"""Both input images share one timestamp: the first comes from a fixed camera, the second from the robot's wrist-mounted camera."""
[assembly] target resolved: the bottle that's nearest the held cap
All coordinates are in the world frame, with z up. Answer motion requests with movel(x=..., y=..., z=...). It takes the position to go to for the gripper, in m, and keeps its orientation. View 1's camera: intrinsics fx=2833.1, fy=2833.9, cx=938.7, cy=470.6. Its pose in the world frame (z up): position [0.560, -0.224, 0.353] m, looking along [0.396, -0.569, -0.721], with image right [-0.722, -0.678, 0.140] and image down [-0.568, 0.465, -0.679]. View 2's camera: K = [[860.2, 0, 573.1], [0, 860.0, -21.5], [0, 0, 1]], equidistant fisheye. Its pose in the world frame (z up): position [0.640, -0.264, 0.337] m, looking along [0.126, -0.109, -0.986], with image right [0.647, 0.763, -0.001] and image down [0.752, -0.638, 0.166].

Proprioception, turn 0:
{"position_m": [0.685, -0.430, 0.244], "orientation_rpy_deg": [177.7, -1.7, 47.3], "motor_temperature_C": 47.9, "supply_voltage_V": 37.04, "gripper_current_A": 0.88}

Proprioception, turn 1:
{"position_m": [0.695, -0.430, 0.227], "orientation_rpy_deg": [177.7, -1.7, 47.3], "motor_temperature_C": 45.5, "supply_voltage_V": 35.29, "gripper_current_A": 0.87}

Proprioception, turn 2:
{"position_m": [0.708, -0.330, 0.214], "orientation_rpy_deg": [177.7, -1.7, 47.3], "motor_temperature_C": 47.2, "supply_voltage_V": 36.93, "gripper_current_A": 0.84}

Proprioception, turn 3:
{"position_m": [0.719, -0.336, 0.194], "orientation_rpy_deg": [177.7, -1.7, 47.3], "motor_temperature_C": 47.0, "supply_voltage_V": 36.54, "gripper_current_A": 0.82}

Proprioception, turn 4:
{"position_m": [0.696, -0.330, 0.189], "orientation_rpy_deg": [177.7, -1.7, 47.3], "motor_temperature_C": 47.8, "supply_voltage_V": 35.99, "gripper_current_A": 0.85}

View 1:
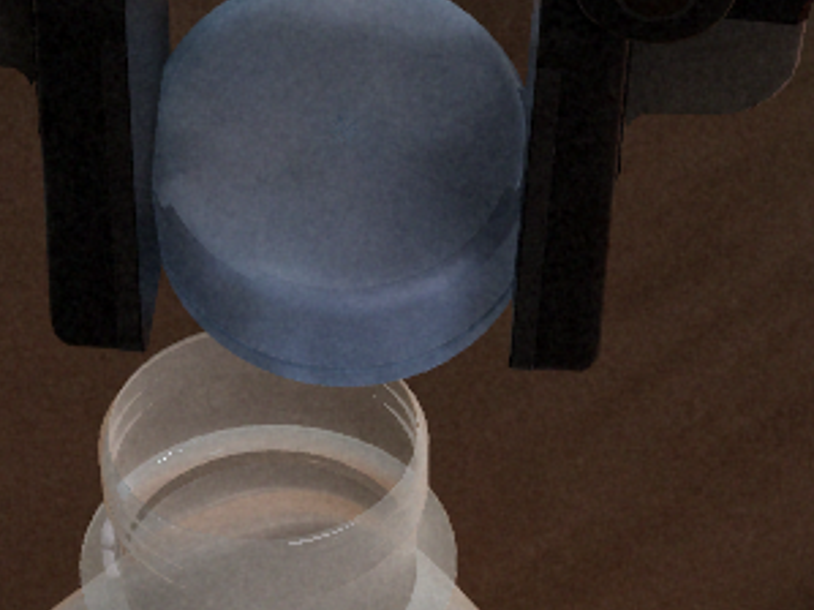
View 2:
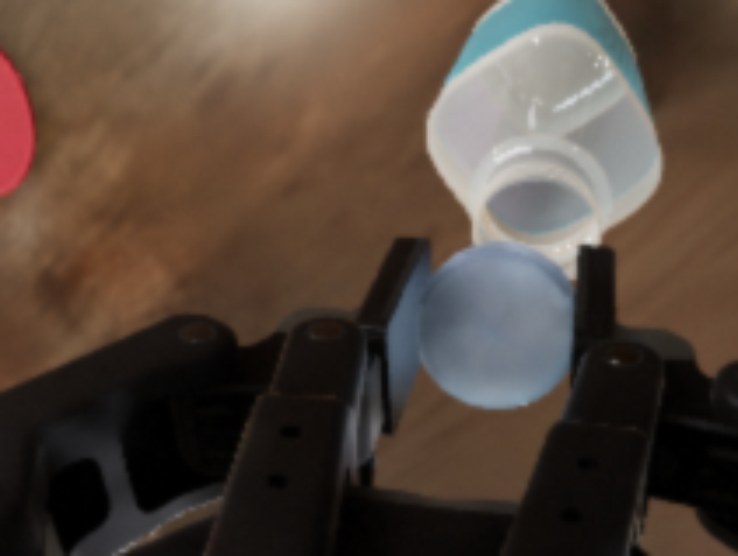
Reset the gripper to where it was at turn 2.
movel(x=0.708, y=-0.330, z=0.214)

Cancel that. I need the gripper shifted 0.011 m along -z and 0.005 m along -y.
movel(x=0.696, y=-0.335, z=0.178)

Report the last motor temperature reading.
47.8 C
